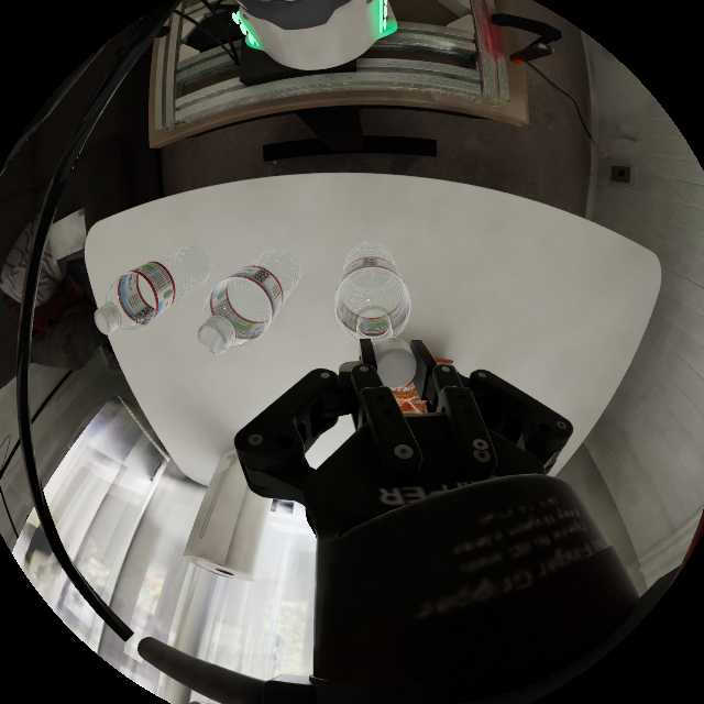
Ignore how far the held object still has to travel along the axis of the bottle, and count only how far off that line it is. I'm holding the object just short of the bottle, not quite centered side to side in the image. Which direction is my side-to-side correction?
Leftward.
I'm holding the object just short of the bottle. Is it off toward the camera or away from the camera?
It's off away from the camera.
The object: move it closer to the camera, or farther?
Closer
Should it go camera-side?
Yes.
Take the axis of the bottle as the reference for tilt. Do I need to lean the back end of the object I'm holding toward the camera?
No.
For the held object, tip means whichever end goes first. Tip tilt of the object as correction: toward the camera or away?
As correction, the tip should be tilted 6° toward the camera.
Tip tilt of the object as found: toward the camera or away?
As found, the tip is tilted 6° away from the camera.
